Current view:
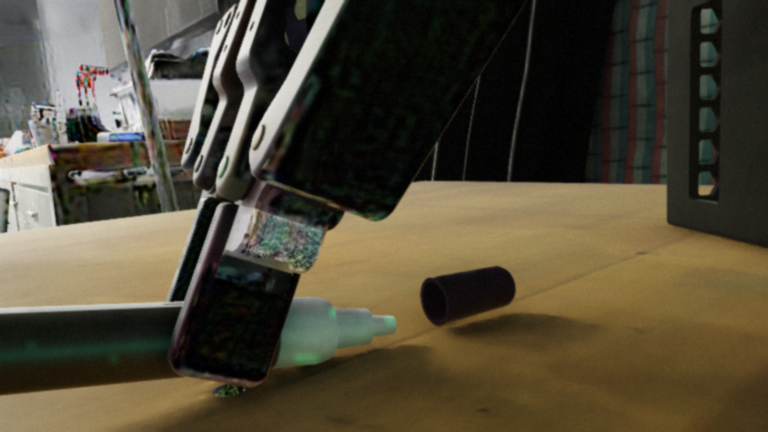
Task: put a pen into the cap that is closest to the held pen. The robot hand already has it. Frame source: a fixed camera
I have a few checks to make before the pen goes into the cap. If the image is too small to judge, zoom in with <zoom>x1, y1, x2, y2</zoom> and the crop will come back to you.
<zoom>270, 232, 470, 432</zoom>
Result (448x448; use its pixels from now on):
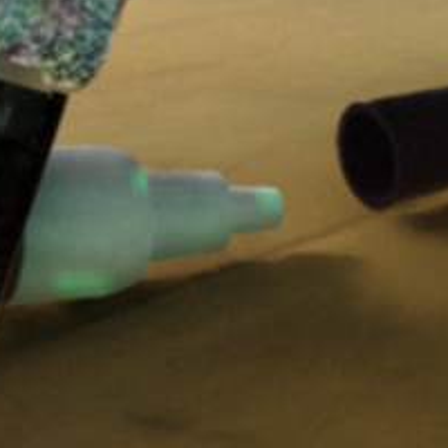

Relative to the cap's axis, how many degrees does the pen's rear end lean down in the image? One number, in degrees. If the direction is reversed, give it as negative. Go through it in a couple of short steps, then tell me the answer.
Leading end at (273,208)
20 mm back along its center line: (127,218)
If it were straight, that would be at (129,244)
The difference has a component of 26.1 px up in the image
At about 8.65 px/mm, that's 26.1 / 8.65 = 3.0 mm
Its rear end leans asin(3.0 / 20) = 9° that way, so its leading end points down in the image
Final answer: -9

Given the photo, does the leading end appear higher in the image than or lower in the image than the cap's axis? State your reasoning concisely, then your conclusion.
Leading end at (273,208), cap at (368,156)
Gap along the axis ≈ 15.1 mm
Pushed straight in, it lands at (371,183)
Its miss has a component of 27.5 px down in the image
Scale that way ≈ 7.73 px/mm
Offset = 27.5 / 7.73 = 3.6 mm
Final answer: lower

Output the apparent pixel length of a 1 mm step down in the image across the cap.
7.7
